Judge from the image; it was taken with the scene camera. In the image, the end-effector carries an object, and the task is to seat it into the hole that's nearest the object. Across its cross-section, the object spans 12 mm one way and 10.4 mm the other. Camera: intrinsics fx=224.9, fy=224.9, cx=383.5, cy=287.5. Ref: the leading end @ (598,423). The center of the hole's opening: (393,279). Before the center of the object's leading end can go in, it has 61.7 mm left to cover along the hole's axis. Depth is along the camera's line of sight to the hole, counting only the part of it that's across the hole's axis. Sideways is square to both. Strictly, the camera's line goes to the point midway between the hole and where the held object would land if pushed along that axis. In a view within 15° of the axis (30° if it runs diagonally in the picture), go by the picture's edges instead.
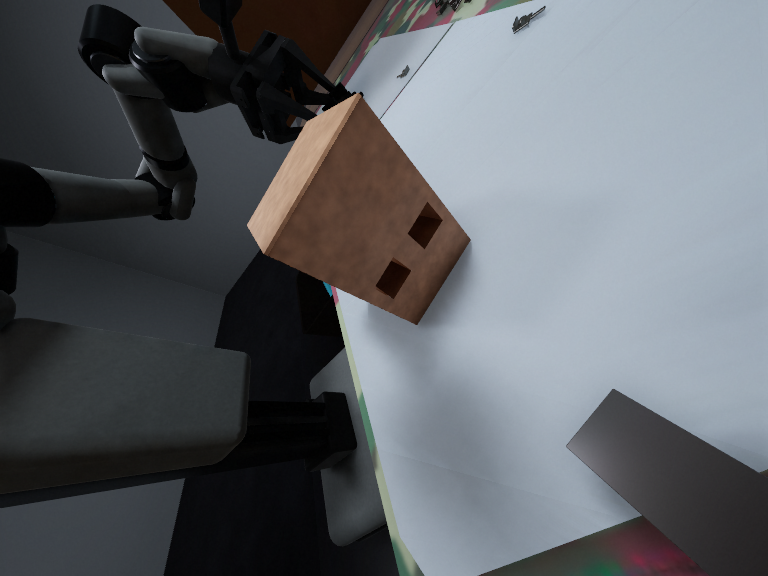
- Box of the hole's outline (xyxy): [373, 257, 411, 299]
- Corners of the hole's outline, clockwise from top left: (393,257), (411,270), (393,299), (373,288)
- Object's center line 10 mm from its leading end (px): (688,487)
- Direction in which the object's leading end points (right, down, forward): [-0.33, -0.32, 0.89]
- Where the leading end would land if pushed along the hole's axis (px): (390,287)
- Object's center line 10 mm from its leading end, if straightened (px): (689,482)
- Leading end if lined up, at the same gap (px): (608,408)
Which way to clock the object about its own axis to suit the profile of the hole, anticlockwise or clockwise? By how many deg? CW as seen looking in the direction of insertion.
0°
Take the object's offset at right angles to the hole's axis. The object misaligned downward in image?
Yes
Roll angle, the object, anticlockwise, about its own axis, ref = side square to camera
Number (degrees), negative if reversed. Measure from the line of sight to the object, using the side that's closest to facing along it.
2
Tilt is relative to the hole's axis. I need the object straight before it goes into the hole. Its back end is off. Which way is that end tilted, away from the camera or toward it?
Toward the camera.
